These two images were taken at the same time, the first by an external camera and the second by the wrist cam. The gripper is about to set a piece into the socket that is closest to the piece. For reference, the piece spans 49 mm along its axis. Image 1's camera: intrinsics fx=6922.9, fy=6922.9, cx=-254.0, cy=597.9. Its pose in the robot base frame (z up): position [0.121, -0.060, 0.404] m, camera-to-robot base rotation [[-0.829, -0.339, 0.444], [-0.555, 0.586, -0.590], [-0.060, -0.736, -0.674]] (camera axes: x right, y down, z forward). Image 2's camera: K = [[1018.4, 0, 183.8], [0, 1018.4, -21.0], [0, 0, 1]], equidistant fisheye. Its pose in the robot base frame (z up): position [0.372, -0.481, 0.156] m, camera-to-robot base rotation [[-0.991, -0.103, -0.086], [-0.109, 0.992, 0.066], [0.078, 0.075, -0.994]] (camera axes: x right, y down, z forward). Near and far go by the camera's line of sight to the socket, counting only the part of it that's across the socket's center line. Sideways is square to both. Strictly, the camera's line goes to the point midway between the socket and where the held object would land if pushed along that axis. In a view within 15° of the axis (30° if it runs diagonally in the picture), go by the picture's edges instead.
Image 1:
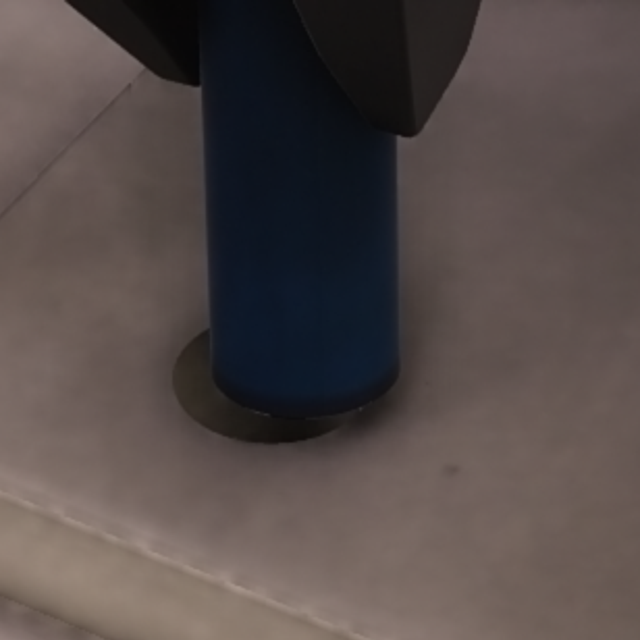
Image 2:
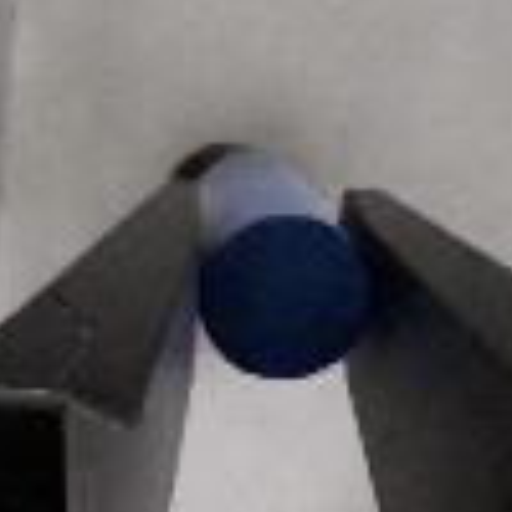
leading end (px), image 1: [305, 371]
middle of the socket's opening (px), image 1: [273, 376]
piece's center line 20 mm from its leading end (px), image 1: [300, 167]
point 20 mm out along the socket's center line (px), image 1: [270, 193]
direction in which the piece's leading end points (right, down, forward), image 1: [0.07, 0.82, 0.56]
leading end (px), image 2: [250, 207]
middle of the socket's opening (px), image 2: [225, 201]
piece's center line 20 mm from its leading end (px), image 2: [261, 237]
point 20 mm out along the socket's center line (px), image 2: [244, 248]
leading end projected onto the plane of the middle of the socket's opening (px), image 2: [248, 203]
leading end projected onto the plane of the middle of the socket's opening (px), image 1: [306, 389]
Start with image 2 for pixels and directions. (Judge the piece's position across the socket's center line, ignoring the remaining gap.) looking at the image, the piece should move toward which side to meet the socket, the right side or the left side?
the left side
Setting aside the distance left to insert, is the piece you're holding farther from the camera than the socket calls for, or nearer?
Farther
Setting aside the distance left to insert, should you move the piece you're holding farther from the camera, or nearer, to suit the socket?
Nearer
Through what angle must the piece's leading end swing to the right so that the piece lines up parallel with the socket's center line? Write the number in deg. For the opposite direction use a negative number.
-1
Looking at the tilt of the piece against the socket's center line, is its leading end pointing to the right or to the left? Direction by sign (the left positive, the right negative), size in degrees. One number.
-1
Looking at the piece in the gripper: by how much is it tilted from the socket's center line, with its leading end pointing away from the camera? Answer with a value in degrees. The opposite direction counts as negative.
8
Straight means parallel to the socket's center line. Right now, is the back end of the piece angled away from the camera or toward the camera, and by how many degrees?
Toward the camera, 8 degrees
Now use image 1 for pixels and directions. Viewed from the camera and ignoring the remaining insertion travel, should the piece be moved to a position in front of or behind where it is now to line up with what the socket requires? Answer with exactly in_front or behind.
behind
